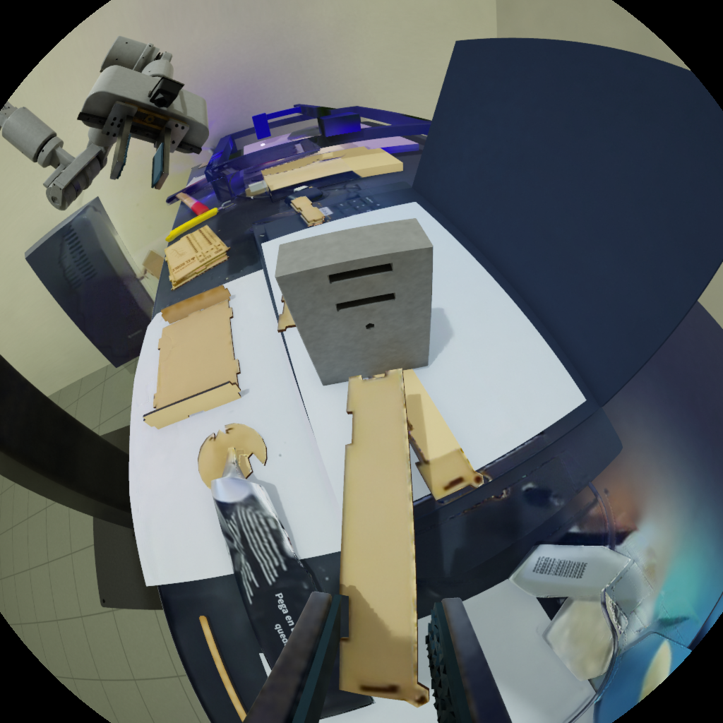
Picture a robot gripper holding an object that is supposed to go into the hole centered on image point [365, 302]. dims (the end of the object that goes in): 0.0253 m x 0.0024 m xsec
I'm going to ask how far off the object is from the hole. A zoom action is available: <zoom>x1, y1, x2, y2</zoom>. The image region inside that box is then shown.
<zoom>250, 120, 590, 460</zoom>
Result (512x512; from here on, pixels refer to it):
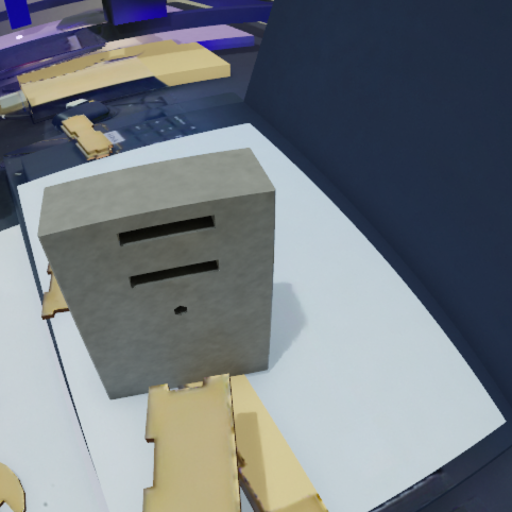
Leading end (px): (189, 382)
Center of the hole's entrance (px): (174, 273)
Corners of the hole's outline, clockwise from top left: (128, 276), (218, 259), (219, 271), (131, 288)
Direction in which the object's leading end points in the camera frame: [0.02, -0.75, 0.66]
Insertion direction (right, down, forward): [-0.13, -0.79, 0.60]
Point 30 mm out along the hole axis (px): (190, 349)
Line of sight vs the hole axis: 42.2°
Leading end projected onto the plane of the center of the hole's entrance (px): (176, 316)
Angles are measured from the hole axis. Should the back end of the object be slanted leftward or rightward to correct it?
It should be slanted rightward.
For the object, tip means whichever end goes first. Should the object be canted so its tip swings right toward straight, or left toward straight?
Left
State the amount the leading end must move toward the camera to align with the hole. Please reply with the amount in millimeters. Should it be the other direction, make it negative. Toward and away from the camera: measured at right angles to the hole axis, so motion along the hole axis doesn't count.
19
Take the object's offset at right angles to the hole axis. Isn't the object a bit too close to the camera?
No
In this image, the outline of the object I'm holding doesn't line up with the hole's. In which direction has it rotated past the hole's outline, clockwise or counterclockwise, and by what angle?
Counterclockwise, 8.7°.
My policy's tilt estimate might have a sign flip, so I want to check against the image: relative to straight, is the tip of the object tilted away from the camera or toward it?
The tip is tilted away from the camera.
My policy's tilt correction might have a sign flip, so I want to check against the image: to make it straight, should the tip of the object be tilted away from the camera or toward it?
The tip should be tilted toward the camera.
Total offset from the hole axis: 19 mm
